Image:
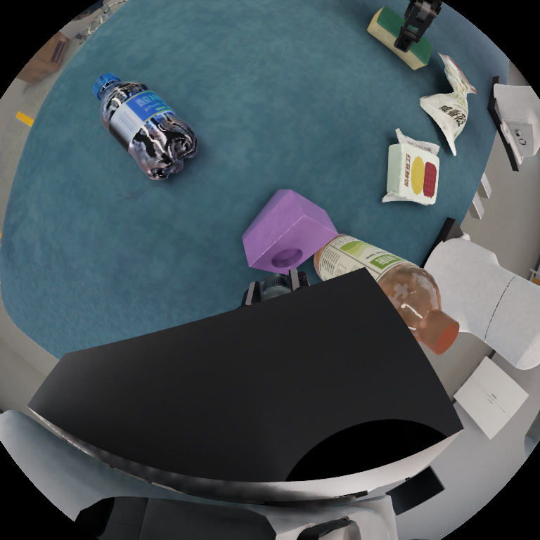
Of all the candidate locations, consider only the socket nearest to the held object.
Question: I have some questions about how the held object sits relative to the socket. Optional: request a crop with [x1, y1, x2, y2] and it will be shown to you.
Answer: [230, 210, 340, 320]
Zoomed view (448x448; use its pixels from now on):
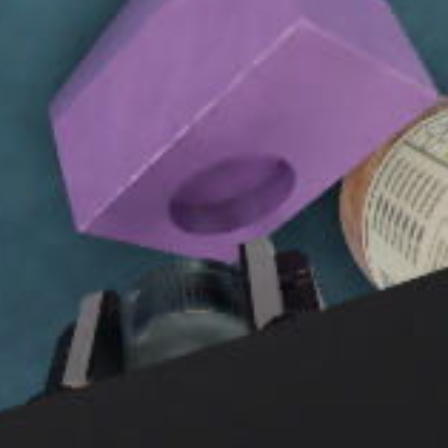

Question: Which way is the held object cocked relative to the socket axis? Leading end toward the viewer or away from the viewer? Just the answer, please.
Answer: away

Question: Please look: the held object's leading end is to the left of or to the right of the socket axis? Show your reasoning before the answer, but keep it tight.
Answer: Leading end at (190, 310), socket at (232, 196)
Gap along the axis ≈ 25.5 mm
Pushed straight in, it lands at (162, 216)
Its miss has a component of 73.2 px to the left
Scale that way ≈ 4.2 px/mm
Offset = 73.2 / 4.2 = 17.4 mm
Answer: left

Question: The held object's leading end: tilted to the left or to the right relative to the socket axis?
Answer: right

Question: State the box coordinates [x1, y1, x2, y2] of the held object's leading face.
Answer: [120, 256, 260, 358]

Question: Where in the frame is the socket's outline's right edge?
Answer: (295, 175)

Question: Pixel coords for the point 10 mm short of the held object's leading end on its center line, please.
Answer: (194, 342)

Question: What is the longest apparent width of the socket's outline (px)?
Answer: 134 px

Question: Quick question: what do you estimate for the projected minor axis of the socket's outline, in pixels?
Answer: 71 px

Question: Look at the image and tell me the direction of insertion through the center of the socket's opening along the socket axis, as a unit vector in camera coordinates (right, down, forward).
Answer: [-0.25, -0.83, 0.50]

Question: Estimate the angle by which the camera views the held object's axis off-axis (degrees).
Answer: 44 degrees

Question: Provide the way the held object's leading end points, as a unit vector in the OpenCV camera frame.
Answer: [-0.05, -0.64, 0.77]

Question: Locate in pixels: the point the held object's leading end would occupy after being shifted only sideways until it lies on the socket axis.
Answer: (265, 288)

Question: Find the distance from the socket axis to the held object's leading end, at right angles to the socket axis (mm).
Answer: 17.5 mm
